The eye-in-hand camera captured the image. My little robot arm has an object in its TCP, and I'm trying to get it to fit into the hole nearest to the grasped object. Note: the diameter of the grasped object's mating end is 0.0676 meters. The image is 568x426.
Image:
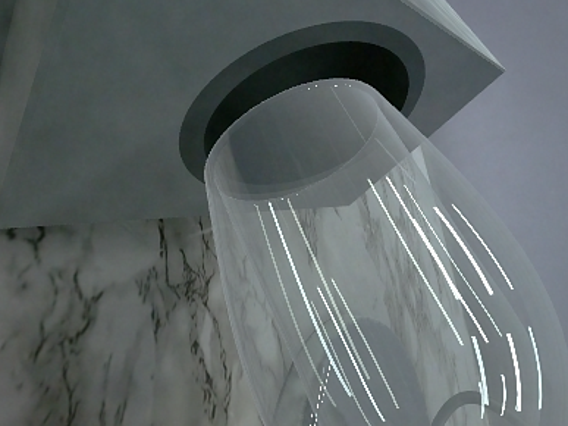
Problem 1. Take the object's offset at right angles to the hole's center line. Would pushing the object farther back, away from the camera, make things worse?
No
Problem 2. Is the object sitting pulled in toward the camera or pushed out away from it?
Pulled in toward the camera, 3.1 mm.
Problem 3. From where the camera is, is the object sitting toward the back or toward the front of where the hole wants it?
front
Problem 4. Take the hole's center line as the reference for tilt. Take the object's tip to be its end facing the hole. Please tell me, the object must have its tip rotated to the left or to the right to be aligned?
To the right.
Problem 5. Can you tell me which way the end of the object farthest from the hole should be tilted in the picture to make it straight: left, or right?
Left
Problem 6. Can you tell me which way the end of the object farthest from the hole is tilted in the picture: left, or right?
Right
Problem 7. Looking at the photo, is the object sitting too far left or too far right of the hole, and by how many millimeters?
Too far left, 7.0 mm
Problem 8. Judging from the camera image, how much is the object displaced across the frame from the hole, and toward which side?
7.0 mm toward the left
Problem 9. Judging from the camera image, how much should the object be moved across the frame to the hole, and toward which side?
7.0 mm toward the right
